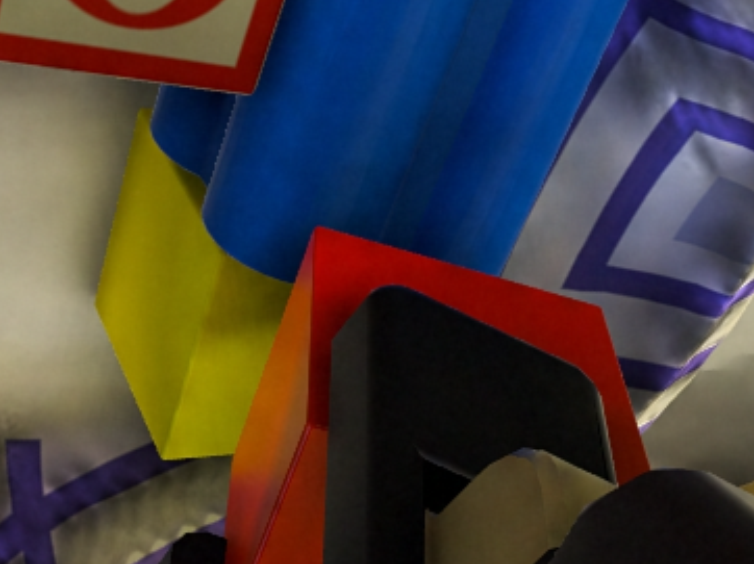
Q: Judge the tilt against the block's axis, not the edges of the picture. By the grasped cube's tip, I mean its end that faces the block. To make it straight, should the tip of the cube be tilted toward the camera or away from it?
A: The tip should be tilted 17° toward the camera.

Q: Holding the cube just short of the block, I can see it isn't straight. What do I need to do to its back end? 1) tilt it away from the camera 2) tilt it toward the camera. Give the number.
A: 1

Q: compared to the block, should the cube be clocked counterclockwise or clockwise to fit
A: counterclockwise

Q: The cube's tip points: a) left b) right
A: b

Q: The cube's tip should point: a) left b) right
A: a

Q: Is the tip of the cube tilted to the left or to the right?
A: The tip is tilted to the right.

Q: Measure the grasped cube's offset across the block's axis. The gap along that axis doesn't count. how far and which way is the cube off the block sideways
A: 7.5 mm right

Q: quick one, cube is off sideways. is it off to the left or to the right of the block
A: to the right

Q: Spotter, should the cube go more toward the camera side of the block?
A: No

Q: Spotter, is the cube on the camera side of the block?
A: Yes
